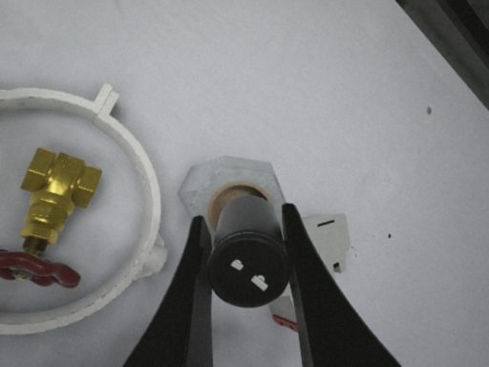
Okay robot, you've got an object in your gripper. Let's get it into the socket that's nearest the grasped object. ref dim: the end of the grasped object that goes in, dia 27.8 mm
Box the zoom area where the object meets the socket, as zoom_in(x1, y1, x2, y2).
zoom_in(150, 160, 340, 350)
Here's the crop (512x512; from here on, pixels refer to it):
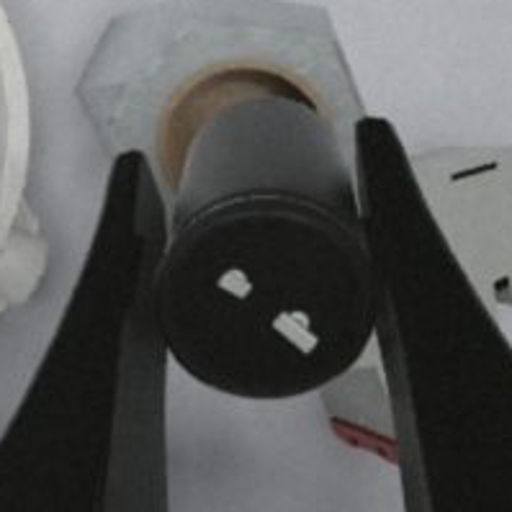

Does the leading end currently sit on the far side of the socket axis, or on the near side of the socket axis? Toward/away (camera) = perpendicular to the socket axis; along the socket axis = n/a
Near side

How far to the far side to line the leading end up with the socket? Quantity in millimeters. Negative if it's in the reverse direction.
+3

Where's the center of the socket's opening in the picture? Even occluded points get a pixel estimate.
[245, 144]

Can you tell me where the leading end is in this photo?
[266, 169]

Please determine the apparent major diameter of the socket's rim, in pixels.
160

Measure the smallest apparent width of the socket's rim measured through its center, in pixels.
148

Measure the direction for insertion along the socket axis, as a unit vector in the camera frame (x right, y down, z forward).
[0.02, -0.30, 0.95]

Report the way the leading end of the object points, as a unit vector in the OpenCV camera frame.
[0.02, -0.29, 0.96]

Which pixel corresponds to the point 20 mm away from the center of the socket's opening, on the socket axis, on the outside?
[242, 189]

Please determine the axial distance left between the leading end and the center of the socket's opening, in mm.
19

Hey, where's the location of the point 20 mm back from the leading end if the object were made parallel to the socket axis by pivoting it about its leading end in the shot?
[266, 223]

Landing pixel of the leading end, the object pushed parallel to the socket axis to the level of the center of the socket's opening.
[267, 129]
